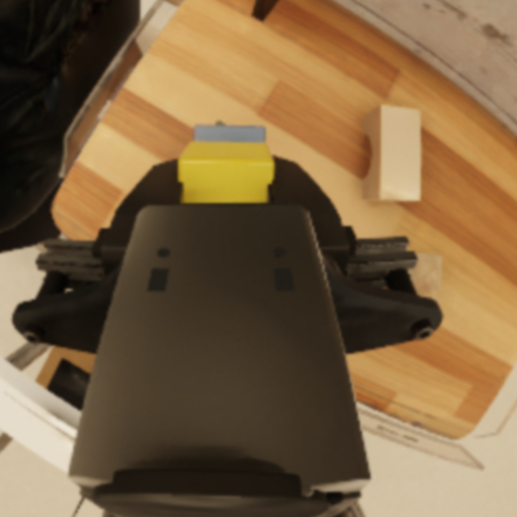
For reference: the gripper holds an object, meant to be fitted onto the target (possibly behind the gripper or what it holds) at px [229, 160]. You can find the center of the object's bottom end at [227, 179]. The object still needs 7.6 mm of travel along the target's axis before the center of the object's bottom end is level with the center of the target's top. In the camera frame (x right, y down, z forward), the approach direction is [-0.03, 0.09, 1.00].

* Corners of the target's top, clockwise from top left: [193, 123], [266, 125], [265, 198], [191, 196]
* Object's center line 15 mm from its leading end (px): [225, 192]
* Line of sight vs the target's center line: 7 degrees
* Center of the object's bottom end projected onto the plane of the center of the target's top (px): [227, 181]
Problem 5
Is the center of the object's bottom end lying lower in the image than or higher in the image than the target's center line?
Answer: Lower
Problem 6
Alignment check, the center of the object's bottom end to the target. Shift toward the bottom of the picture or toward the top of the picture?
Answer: Up
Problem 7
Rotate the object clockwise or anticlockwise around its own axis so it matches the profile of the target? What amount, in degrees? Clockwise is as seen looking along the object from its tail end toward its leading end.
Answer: 0 degrees
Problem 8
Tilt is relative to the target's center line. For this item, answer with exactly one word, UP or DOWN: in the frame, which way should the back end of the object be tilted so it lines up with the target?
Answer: UP
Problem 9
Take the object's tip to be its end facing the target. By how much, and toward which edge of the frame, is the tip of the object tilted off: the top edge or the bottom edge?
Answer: 20° toward the top edge
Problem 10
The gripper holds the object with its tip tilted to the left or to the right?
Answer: The tip is tilted to the right.
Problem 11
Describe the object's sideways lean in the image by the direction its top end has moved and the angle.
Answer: Left, 3°
